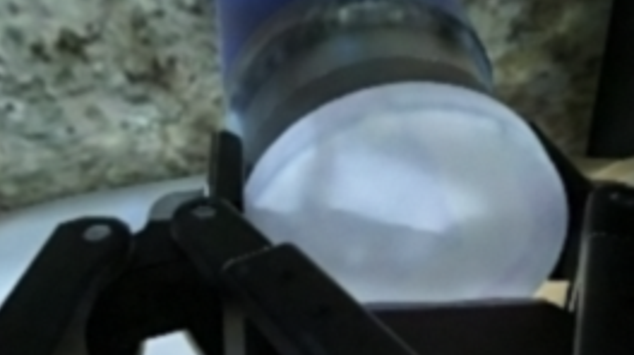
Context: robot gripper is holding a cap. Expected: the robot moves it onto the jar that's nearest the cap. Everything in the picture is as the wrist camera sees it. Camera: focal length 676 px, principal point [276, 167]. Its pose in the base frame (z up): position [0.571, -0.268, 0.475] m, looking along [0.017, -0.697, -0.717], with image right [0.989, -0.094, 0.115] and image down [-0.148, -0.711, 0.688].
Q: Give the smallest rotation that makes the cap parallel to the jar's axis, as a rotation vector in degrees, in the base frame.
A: [10, 3, 0]
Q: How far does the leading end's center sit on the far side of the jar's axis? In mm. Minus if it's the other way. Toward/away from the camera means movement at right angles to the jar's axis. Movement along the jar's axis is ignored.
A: +3
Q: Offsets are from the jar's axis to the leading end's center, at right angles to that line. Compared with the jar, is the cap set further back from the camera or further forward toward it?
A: Further back
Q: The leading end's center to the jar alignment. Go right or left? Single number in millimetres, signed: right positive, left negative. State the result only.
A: 0
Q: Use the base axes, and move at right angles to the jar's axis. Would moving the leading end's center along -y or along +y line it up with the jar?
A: +y
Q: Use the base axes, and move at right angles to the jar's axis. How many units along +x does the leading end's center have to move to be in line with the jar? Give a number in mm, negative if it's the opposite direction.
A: -1
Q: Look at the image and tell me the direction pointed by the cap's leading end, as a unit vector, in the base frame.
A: [0.05, -0.17, -0.98]
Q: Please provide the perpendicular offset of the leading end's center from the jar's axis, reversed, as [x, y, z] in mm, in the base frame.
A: [-0.8, 2.8, 0.0]
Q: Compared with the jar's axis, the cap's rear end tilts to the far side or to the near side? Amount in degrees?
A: near side, 10.1°
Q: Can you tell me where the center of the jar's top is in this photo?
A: [373, 163]
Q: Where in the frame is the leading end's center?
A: [392, 220]
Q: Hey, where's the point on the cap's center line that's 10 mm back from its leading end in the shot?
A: [402, 251]
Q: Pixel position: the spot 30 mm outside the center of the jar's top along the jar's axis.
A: [407, 269]
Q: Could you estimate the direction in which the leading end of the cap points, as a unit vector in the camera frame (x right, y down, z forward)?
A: [-0.05, -0.56, 0.82]
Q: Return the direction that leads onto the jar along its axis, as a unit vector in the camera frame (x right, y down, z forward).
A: [-0.12, -0.69, 0.72]
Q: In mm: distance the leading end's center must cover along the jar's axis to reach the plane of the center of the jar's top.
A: 15 mm
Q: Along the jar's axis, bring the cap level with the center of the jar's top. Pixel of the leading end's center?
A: [377, 172]
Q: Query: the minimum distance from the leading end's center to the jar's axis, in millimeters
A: 3 mm
